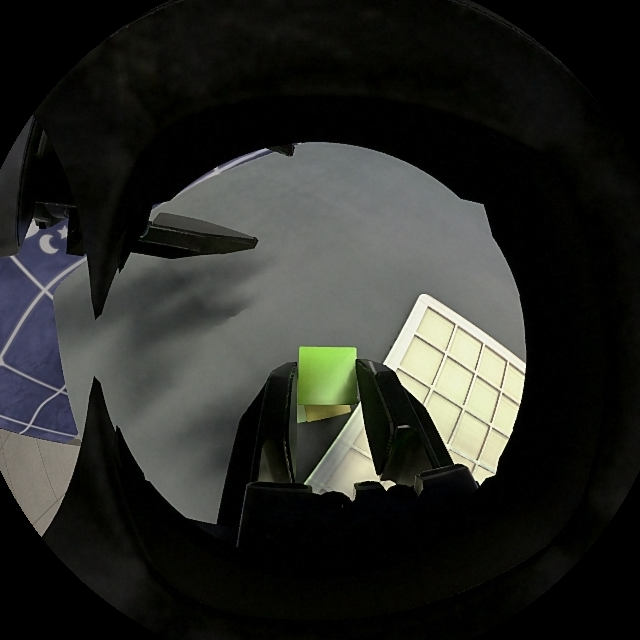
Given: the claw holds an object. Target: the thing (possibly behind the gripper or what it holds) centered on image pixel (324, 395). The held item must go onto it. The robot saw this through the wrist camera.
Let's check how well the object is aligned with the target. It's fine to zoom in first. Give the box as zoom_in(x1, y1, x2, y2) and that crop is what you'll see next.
zoom_in(270, 330, 400, 460)
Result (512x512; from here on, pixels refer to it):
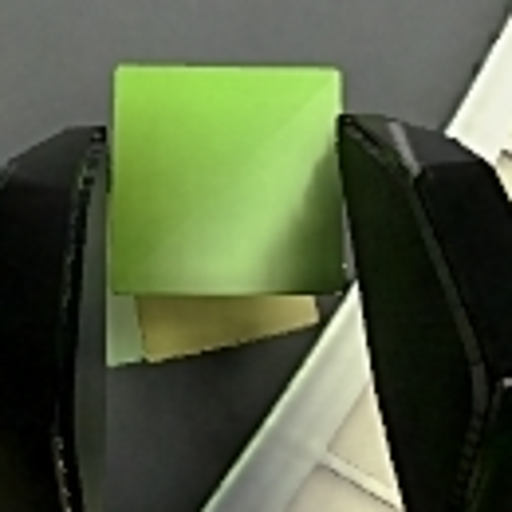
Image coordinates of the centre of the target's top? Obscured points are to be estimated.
(215, 258)
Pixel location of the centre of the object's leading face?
(226, 182)
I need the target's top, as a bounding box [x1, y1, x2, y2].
[111, 159, 321, 361]
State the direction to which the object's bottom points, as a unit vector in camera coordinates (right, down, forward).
[-0.04, 0.34, 0.94]
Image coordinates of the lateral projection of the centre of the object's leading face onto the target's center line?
(241, 202)
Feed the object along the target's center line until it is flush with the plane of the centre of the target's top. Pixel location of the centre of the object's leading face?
(204, 243)
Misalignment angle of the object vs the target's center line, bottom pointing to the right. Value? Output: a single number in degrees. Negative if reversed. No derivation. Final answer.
1
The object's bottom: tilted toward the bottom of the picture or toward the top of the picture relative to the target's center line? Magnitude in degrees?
8° up
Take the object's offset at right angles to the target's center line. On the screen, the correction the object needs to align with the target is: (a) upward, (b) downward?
(b) downward
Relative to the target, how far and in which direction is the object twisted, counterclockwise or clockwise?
It's twisted 13° clockwise.
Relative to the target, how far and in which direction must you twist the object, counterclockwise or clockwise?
Twist it 13° counterclockwise.
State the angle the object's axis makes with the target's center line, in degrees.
8
